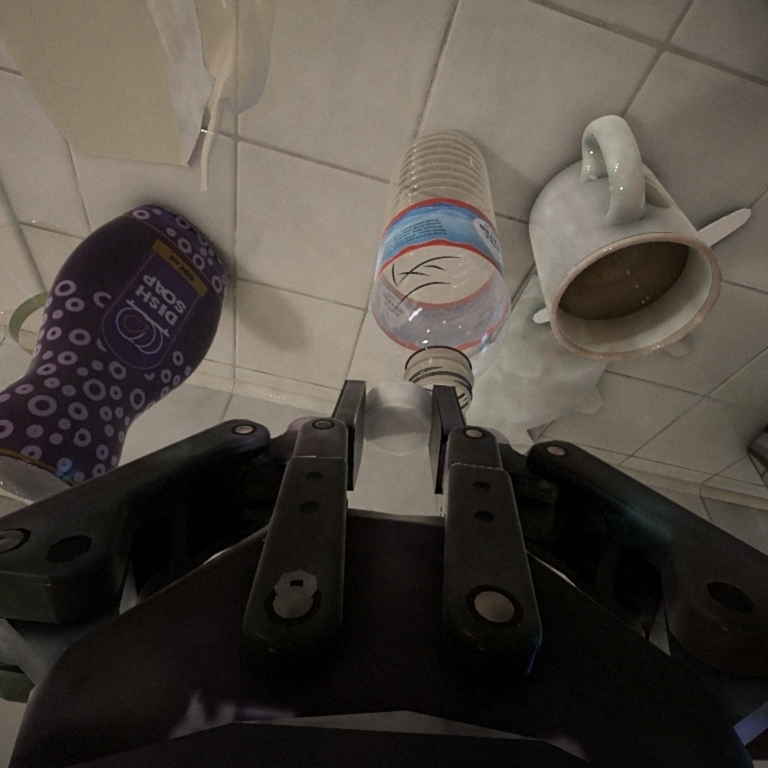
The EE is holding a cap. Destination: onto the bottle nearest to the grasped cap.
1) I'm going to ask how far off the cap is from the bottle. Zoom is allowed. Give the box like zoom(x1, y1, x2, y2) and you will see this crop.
zoom(270, 300, 540, 570)
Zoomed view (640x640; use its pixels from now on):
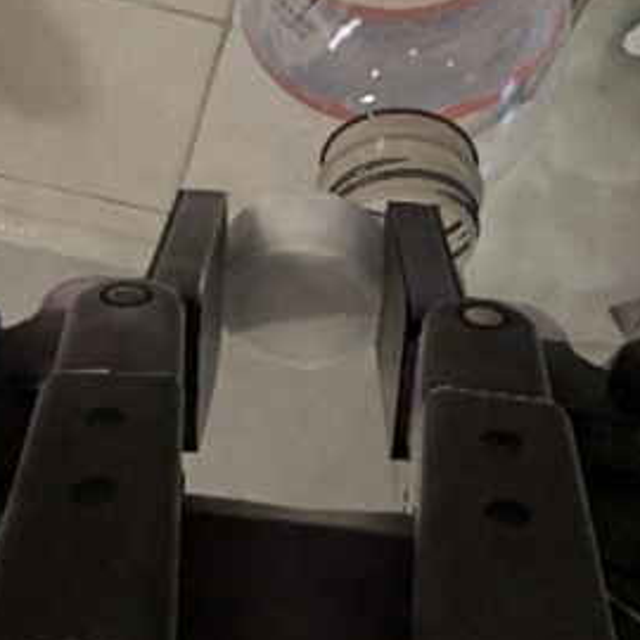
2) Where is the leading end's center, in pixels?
(307, 253)
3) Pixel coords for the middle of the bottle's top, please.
(398, 244)
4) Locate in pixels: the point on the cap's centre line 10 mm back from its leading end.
(303, 300)
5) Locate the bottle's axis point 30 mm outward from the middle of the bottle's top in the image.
(398, 412)
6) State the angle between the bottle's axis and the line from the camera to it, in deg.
50 deg
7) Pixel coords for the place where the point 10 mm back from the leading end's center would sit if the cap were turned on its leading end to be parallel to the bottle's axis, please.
(303, 306)
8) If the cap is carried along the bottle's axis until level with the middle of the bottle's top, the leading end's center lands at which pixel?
(308, 229)
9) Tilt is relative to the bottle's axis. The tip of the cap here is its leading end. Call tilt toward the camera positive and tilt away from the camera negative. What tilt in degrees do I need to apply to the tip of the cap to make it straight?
+8°
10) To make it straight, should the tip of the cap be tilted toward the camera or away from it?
The tip should be tilted 8° toward the camera.
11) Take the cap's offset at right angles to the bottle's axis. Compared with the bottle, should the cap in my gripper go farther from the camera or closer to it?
It should go farther from the camera.
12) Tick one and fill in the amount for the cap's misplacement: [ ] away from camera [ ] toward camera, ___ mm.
Toward camera, 2.9 mm
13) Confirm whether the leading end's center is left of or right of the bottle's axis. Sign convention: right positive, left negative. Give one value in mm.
-14.0
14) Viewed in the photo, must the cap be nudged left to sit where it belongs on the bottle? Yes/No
No
